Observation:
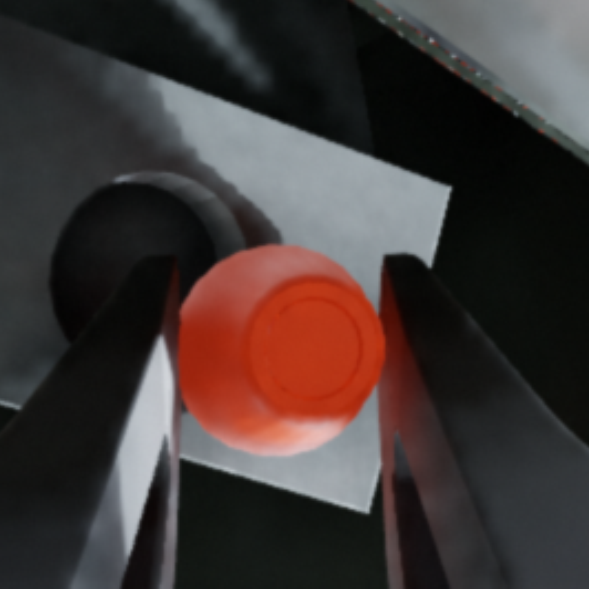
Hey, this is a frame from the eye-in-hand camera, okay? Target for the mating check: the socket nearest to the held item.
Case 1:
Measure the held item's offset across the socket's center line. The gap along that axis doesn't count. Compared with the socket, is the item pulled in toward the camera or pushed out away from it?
Pushed out

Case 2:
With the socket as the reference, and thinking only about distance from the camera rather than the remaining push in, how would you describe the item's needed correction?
Closer to the camera

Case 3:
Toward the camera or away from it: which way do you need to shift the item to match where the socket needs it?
Toward

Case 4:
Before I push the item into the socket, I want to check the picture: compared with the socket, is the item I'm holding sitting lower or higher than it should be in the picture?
lower

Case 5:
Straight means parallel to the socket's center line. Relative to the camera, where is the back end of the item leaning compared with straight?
Toward the camera
